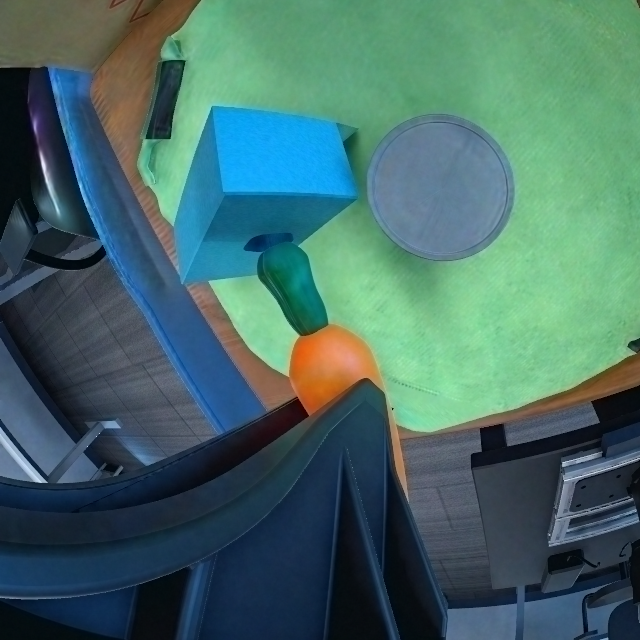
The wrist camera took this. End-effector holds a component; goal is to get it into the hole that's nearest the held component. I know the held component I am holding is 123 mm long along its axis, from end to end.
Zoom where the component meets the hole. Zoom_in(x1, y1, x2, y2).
zoom_in(130, 160, 430, 460)
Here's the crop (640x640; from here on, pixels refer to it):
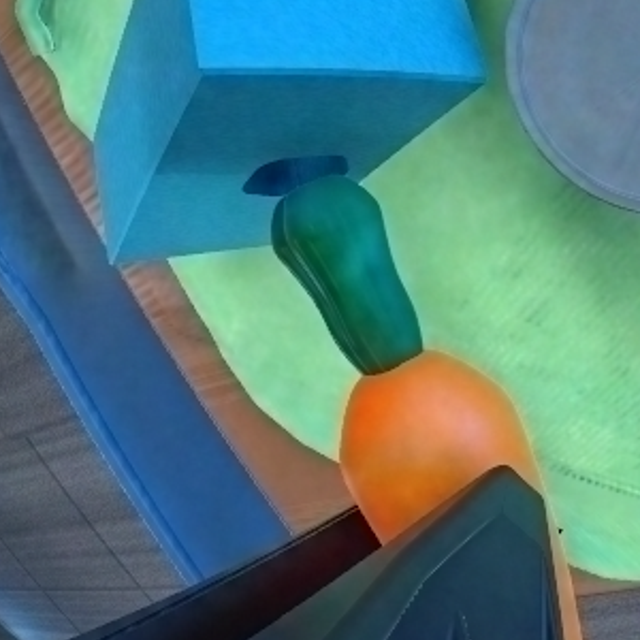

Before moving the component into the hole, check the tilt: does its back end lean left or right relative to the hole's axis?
right

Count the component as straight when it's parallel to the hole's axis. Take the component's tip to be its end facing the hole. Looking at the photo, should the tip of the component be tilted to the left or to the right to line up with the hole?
To the right.

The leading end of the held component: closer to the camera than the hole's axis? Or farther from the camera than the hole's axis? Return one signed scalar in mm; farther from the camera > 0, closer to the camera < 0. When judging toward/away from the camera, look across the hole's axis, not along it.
-11.3

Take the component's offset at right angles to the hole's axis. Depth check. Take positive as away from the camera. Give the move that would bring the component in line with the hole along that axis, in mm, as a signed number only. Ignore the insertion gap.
+11.3

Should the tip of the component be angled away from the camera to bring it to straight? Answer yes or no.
yes

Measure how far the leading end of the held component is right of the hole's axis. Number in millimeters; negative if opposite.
1.4

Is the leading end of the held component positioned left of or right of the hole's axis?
right

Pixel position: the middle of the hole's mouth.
(295, 176)

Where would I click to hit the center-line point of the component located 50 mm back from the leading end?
(443, 476)

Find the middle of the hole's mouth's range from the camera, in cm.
12.1 cm

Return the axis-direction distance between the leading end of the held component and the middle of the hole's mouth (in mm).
5.7 mm

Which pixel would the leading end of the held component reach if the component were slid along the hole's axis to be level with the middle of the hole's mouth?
(299, 151)
